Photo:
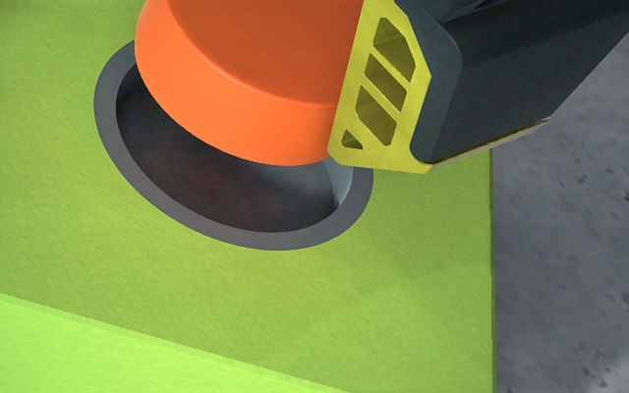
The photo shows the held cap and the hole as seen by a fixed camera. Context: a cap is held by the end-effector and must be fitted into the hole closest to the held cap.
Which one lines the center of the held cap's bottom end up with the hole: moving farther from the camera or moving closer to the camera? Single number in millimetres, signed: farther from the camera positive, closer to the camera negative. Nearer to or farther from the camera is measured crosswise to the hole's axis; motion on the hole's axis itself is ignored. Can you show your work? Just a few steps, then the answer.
Lower end at (249, 76), hole at (236, 135)
Gap along the axis ≈ 9.7 mm
Pushed straight in, it lands at (233, 107)
Its miss has a component of 23.0 px farther from the camera
Scale that way ≈ 3.2 px/mm
Offset = 23.0 / 3.2 = 7.2 mm
So: -7.2
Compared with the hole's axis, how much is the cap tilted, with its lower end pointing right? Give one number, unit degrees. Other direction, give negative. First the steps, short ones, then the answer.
Lower end at (249, 76)
10 mm back along its center line: (266, 42)
If it were straight, that would be at (266, 42)
The difference has a component of 0.2 px right
At about 4.94 px/mm, that's 0.2 / 4.94 = 0.0 mm
Its top leans asin(0.0 / 10) = 0° that way
So: 0
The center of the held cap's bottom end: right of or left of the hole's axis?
Left
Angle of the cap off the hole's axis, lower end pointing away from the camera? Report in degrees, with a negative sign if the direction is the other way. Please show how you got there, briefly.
If it were straight, the cap would be seen about 50° from end-on
It's seen about 51° from end-on
Its top leans 51 - 50 = 1° farther from the camera, so its lower end points closer to the camera
So: -1
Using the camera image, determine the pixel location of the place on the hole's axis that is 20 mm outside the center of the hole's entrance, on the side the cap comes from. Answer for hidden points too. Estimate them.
(269, 69)
